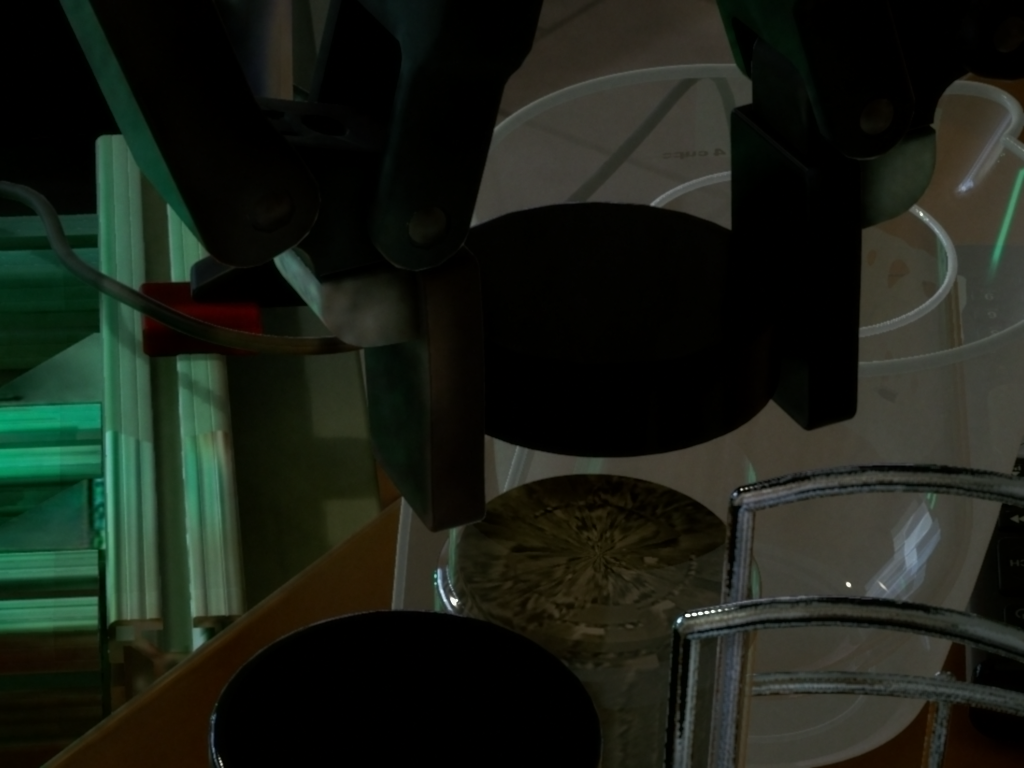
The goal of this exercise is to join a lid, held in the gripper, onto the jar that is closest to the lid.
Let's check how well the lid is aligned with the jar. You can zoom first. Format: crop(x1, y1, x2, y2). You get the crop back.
crop(340, 178, 930, 768)
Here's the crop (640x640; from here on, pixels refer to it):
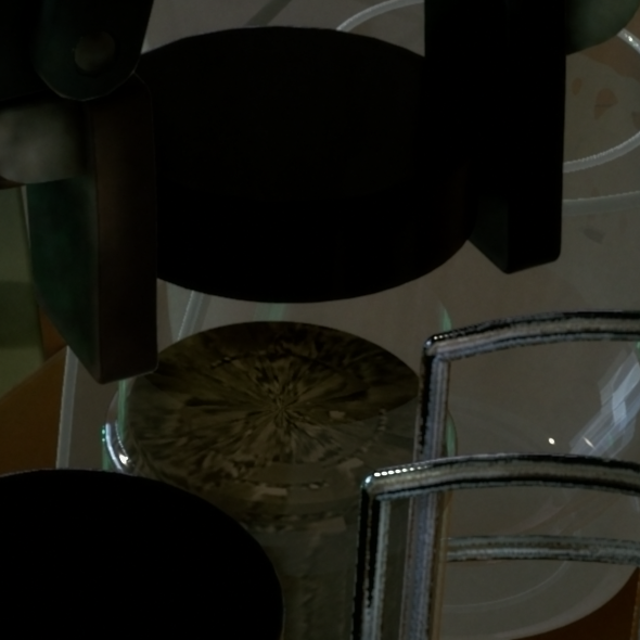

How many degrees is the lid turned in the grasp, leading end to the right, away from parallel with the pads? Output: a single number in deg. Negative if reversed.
-4

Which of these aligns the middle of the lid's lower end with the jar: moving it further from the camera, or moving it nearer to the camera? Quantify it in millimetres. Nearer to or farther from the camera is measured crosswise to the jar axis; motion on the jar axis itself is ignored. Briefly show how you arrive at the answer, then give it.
Leading end at [282, 204], jar at [281, 408]
Gap along the axis ≈ 28.2 mm
Pushed straight on, it lands at [271, 400]
Its miss has a component of 8.1 px further from the camera
Scale that way ≈ 4.93 px/mm
Offset = 8.1 / 4.93 = 1.6 mm
So: nearer, 1.6 mm

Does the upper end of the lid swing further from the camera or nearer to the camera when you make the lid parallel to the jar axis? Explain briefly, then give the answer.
Leading end at [282, 204]
10 mm back along its center line: [284, 128]
If it were straight, that would be at [286, 131]
The difference has a component of 2.7 px further from the camera
At about 4.6 px/mm, that's 2.7 / 4.6 = 0.6 mm
Its upper end leans asin(0.6 / 10) = 3° that way, so its leading end points nearer to the camera
So: nearer

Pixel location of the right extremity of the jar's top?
[436, 417]

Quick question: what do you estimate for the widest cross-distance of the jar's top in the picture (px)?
308 px

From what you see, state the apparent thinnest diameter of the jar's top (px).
183 px

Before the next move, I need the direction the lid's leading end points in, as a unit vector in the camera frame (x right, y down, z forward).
[-0.01, 0.87, 0.50]

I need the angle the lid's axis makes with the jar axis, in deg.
4°
